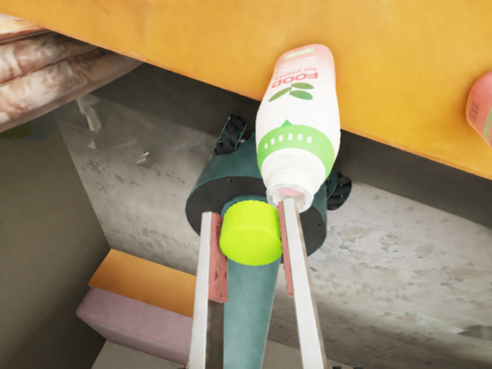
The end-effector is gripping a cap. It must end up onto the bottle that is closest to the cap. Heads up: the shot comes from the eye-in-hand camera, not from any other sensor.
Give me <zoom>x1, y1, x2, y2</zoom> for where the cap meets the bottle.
<zoom>200, 130, 350, 280</zoom>
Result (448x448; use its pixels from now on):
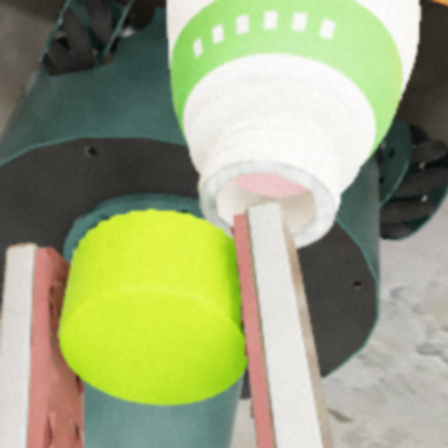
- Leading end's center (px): [160, 275]
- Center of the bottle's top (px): [265, 208]
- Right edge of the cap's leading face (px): [250, 286]
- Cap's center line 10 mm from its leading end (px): [156, 321]
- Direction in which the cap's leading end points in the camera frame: [0.10, -0.63, 0.77]
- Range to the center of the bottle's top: 13.5 cm
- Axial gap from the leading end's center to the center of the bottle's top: 18.0 mm
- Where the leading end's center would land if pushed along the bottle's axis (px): [179, 199]
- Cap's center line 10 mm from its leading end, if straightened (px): [148, 324]

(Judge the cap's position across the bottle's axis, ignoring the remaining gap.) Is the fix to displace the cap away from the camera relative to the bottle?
No

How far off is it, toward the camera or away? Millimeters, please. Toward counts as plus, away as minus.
-2.3 mm

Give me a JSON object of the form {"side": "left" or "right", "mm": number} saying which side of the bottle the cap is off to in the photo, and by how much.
{"side": "left", "mm": 16.3}

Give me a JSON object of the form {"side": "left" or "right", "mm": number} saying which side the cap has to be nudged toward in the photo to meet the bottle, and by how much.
{"side": "right", "mm": 16.3}

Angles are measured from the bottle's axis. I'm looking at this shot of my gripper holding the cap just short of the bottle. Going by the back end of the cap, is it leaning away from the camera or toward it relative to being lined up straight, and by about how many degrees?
Toward the camera, 7°

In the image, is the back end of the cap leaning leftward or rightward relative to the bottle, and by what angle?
Rightward, 7°

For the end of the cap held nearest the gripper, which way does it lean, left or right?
right
